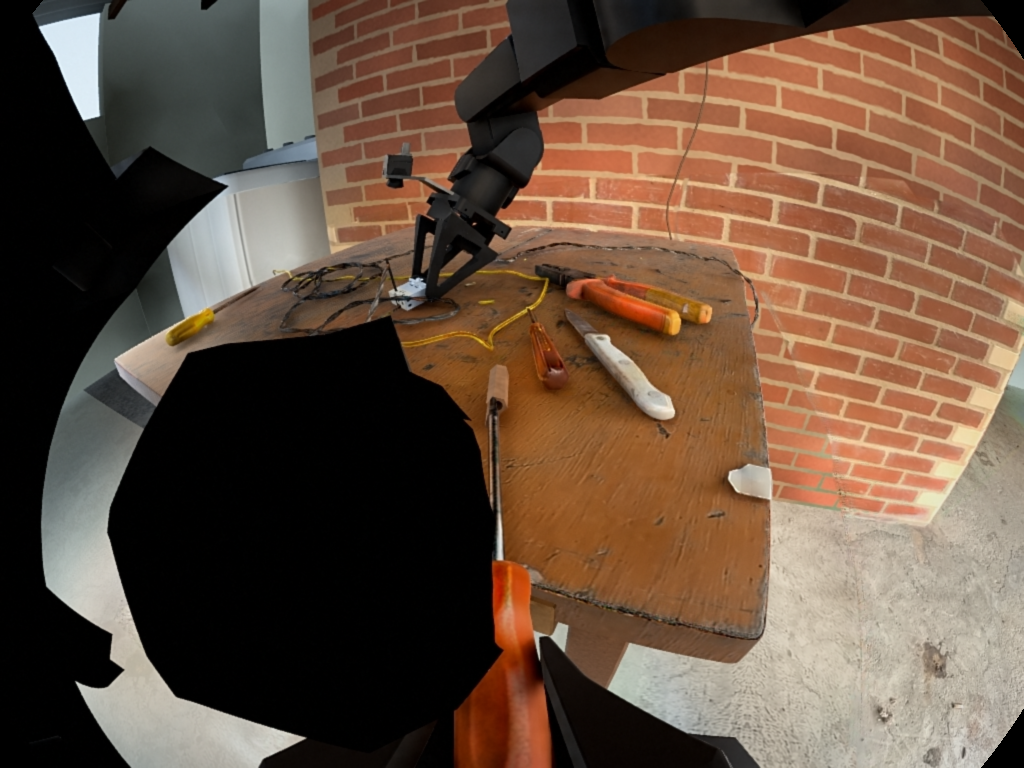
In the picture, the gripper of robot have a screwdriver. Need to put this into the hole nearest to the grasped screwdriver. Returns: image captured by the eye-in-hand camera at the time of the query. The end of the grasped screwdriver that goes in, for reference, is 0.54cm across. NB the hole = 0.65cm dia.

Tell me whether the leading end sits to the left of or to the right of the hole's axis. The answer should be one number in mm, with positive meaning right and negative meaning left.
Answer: -2.4
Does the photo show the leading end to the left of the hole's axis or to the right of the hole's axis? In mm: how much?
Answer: left, 2.4 mm
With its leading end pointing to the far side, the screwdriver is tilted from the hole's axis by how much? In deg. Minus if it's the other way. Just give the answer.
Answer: -1
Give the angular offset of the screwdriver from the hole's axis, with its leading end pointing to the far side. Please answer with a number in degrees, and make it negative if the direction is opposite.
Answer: -1
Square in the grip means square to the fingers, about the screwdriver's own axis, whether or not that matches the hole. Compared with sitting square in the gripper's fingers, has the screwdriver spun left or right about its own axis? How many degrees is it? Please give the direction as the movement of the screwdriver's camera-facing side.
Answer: Unclear from this view: somewhere between 21° left and 8° right. I'd look again from closer, or from another side.
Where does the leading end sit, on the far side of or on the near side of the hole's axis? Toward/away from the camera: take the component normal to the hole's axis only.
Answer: near side
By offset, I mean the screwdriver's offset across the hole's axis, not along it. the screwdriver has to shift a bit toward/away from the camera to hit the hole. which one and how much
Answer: away, 7.3 mm
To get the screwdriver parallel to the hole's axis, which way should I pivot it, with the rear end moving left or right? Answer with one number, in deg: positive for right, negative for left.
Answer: -4
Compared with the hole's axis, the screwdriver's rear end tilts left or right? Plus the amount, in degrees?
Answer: right, 4°
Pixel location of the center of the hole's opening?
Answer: (496, 405)
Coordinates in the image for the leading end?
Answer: (493, 397)
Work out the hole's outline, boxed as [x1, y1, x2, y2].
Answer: [490, 400, 502, 410]
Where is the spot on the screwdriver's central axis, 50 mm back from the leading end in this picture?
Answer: (494, 461)
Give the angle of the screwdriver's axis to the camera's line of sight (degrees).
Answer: 34°
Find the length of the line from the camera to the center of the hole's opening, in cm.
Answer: 22.7 cm
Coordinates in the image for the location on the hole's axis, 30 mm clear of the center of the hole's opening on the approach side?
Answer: (494, 440)
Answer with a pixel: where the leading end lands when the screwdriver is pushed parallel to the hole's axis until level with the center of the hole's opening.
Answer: (493, 393)
